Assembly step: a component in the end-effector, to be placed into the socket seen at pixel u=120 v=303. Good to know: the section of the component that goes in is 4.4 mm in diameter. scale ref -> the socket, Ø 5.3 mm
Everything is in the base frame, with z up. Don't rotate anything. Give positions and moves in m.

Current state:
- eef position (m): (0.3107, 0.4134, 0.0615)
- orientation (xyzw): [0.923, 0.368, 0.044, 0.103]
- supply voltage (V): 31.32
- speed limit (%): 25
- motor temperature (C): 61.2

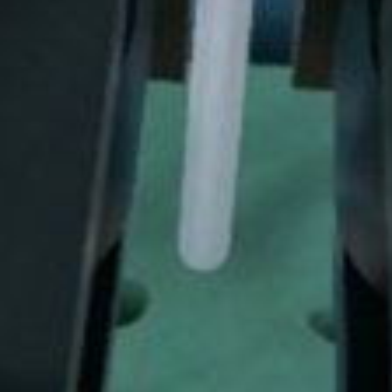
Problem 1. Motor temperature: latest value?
61.2 C
